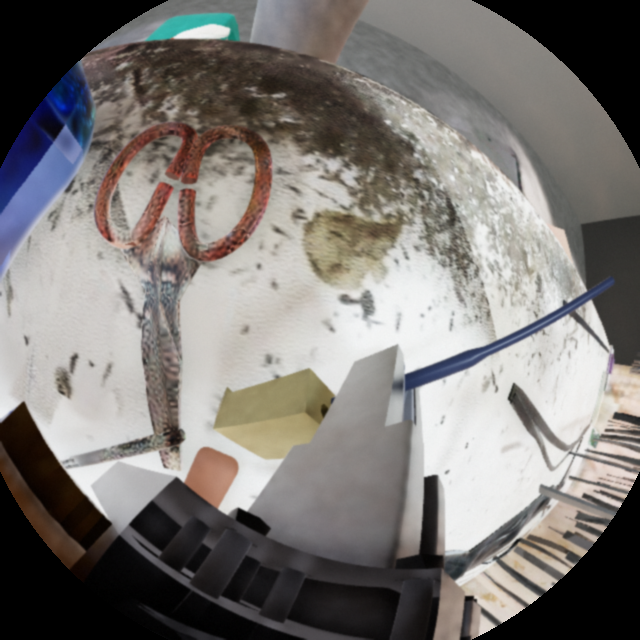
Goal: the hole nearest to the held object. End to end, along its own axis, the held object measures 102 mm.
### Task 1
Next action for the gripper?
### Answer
Tilt the held object's tail end 7° away from the viewer, pivoting on its leading end. Shift the held object 2 mm toward the bottom of the picture and 2 mm away from the viewer. Then guide it straight in.
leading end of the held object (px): (334, 404)
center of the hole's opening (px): (325, 412)
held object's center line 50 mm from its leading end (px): (482, 352)
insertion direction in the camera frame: [-0.86, 0.36, 0.36]
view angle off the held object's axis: 59°
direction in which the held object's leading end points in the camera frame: [-0.80, 0.39, 0.45]
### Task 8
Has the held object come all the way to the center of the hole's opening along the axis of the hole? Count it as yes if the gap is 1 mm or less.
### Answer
no
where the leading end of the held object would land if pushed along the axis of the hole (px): (321, 407)
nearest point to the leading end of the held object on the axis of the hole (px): (338, 409)
